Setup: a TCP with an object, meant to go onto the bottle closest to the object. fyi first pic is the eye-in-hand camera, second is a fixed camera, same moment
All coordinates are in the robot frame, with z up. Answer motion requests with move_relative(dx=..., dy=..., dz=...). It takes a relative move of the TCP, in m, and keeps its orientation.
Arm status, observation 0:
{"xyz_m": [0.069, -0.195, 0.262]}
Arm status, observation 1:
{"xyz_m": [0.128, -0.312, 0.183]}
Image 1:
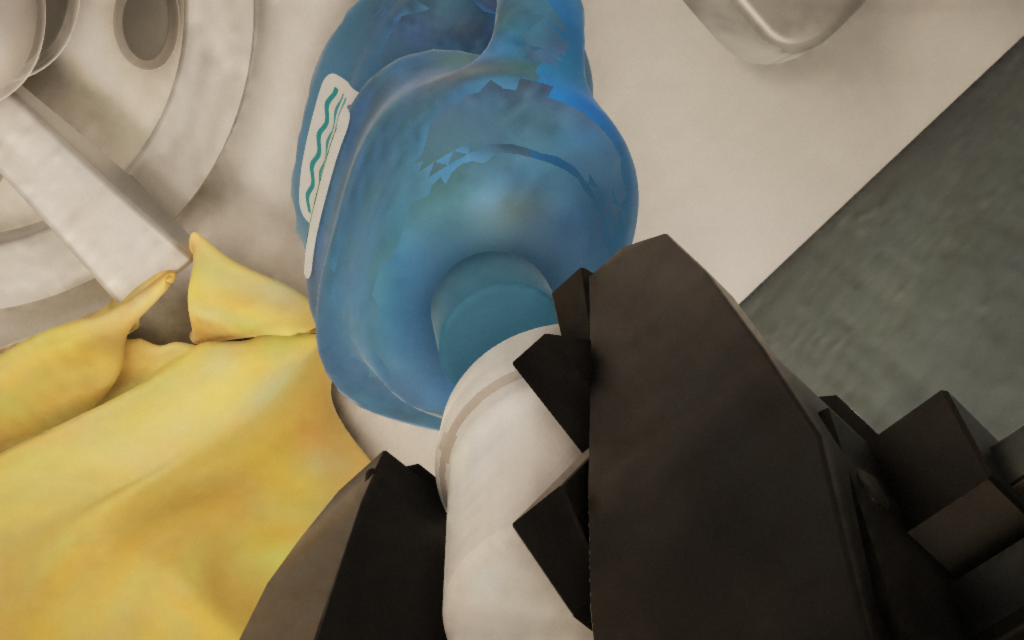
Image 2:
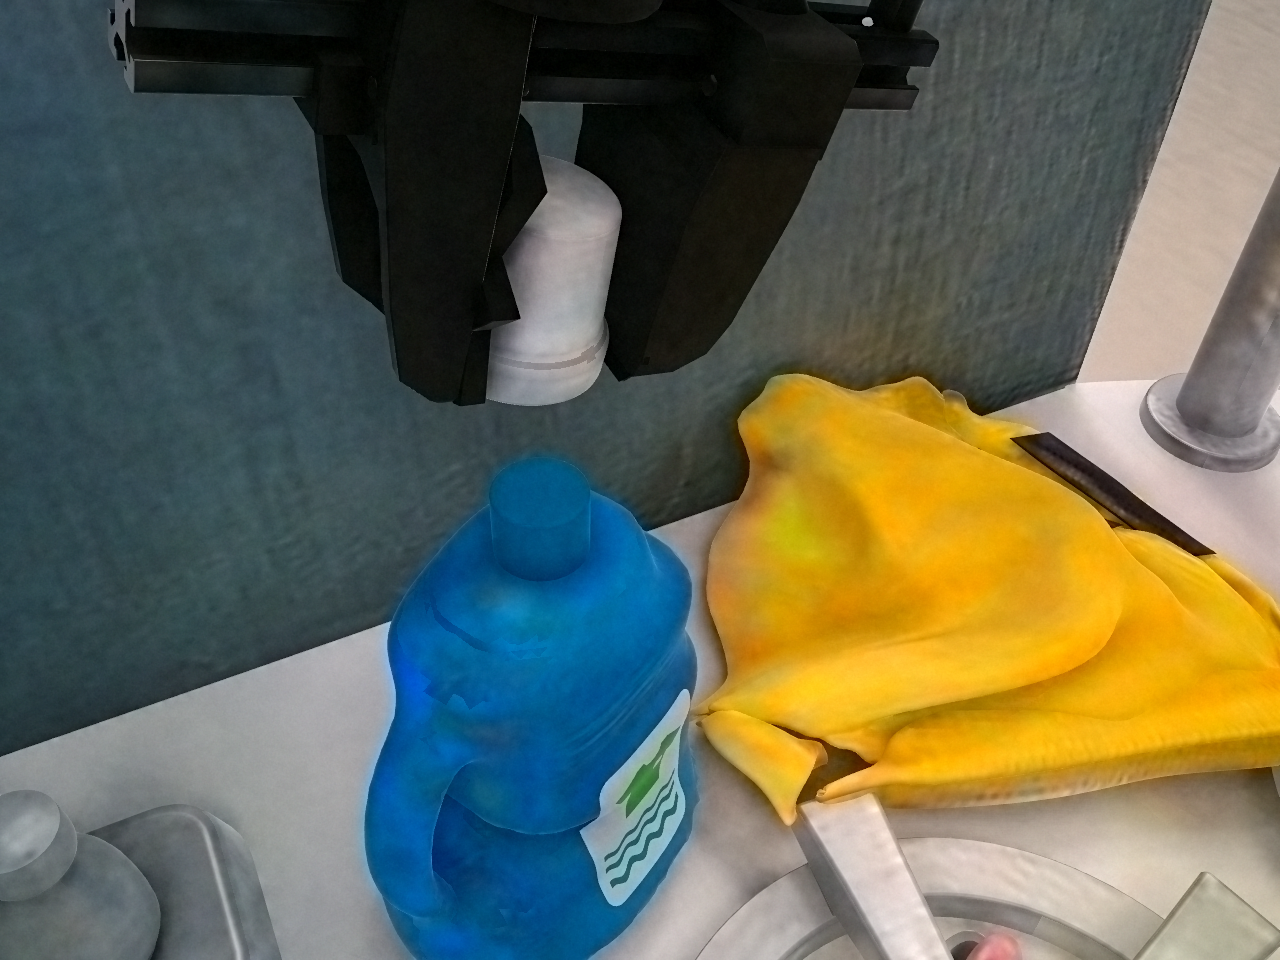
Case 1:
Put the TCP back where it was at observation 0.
move_relative(dx=-0.059, dy=0.117, dz=0.079)
